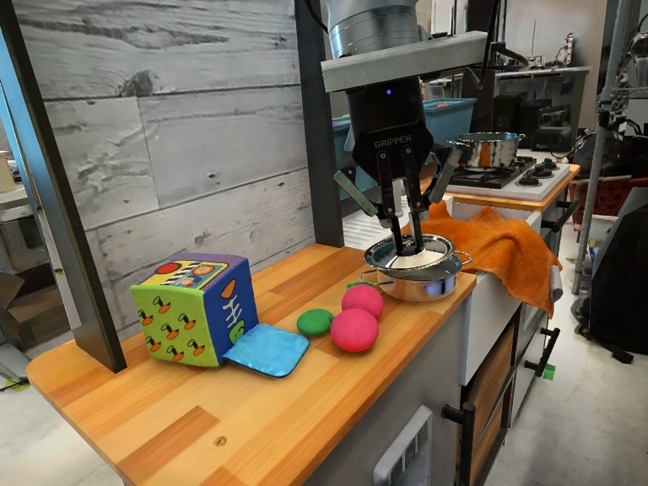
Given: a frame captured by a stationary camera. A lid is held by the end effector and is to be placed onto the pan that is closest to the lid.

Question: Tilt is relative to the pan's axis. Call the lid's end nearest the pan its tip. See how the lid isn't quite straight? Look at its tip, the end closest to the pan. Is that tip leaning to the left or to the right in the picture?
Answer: Right
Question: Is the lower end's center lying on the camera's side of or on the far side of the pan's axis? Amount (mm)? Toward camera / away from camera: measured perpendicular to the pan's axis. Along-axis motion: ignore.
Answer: Hard to tell from this view: somewhere between 24.0 mm to the camera's side and 12.0 mm to the camera's side. A closer look or another angle would help.
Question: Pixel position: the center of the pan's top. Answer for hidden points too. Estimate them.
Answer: (417, 261)
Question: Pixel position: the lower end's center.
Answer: (408, 252)
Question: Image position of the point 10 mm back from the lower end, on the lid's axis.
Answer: (407, 244)
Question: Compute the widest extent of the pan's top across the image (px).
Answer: 89
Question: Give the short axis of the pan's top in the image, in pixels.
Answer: 35
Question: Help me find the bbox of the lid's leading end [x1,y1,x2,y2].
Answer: [364, 235, 455, 273]
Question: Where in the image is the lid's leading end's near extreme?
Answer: (408, 272)
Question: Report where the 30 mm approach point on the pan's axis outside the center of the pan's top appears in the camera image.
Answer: (417, 237)
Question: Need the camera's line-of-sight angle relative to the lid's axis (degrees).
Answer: 66.4
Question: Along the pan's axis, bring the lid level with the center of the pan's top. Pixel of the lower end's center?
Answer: (408, 267)
